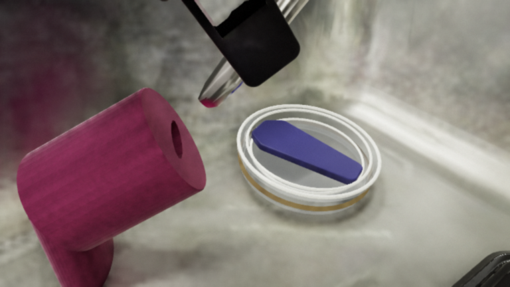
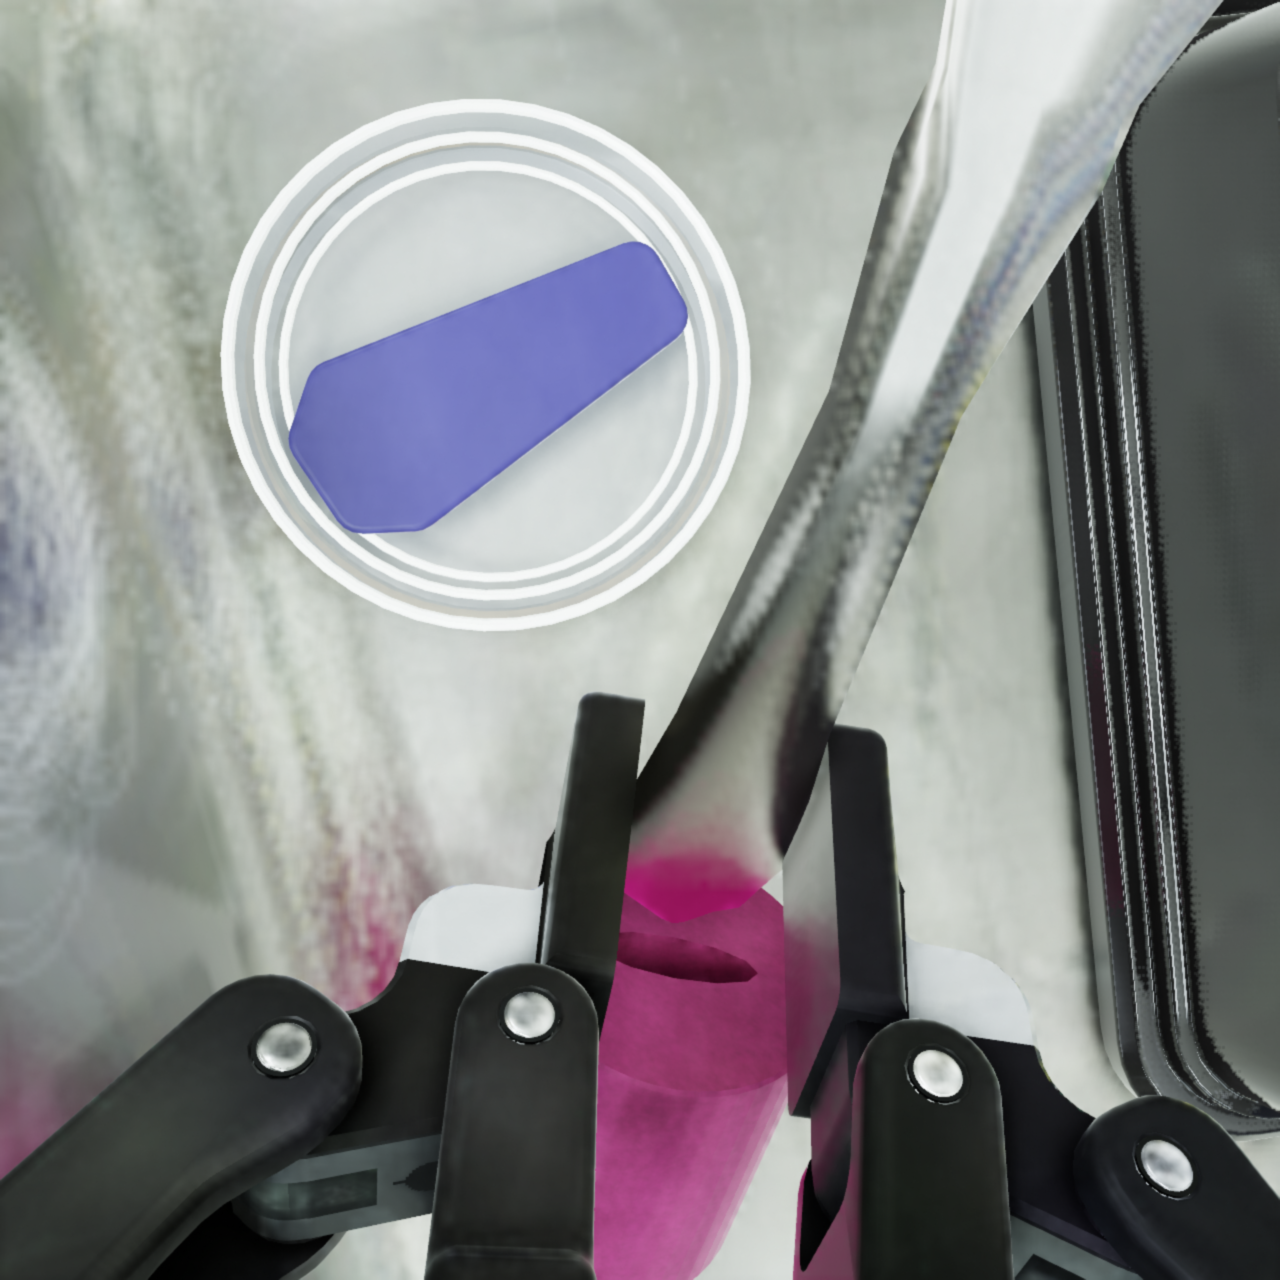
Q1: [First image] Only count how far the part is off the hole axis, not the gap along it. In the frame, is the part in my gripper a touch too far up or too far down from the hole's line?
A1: up
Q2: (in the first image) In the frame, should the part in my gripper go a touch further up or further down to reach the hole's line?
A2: down
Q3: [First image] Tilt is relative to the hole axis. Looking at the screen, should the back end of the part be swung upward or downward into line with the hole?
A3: downward
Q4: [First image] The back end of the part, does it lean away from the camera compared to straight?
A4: No
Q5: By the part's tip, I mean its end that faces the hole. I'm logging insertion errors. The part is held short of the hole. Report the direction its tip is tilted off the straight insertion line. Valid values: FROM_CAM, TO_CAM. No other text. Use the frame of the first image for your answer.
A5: FROM_CAM
